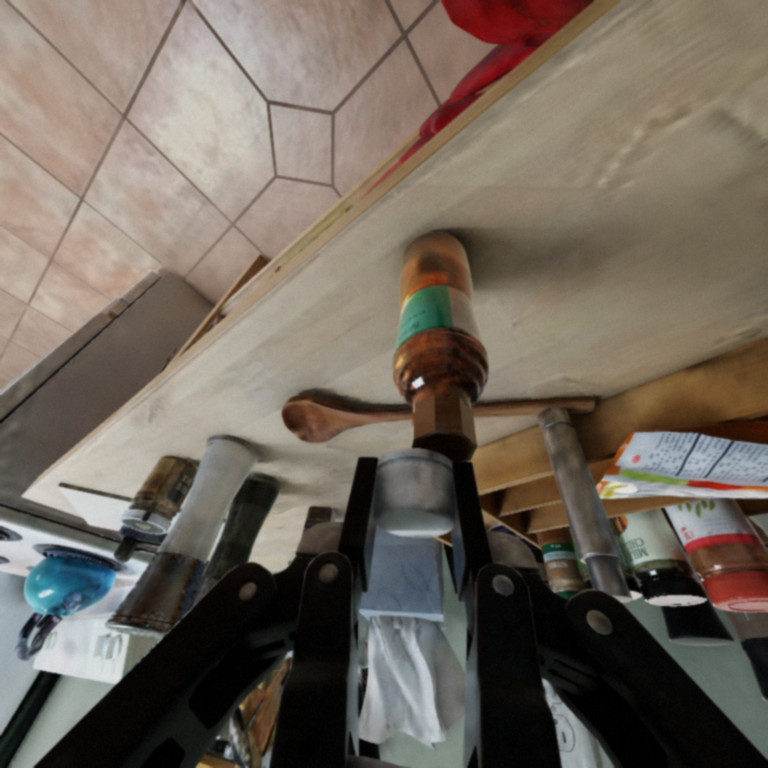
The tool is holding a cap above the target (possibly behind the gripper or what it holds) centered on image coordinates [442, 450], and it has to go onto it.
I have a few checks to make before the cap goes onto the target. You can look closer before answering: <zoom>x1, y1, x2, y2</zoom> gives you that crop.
<zoom>320, 390, 490, 560</zoom>
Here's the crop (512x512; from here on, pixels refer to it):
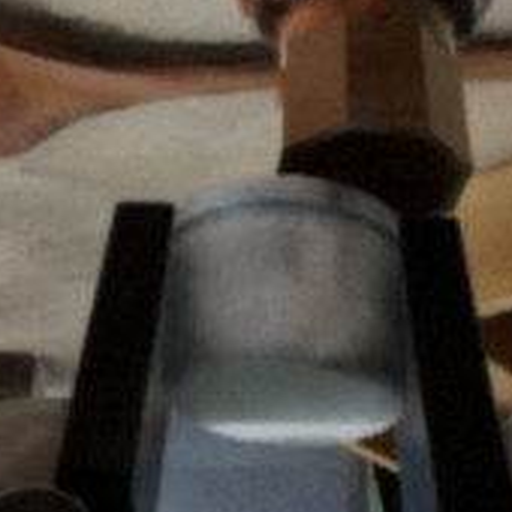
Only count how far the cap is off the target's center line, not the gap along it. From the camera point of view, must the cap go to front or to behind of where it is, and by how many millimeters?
To front, 5.4 mm
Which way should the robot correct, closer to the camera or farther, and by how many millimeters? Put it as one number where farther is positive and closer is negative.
-5.4 mm
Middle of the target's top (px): (370, 181)
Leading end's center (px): (285, 238)
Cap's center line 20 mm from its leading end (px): (281, 404)
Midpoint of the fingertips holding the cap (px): (283, 263)
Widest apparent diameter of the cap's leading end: 242 px
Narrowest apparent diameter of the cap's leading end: 119 px
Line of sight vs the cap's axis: 61.3 deg
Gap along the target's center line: 5.0 mm
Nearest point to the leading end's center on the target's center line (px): (371, 217)
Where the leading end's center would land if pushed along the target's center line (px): (286, 202)
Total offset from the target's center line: 11.6 mm
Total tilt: 1.0 deg
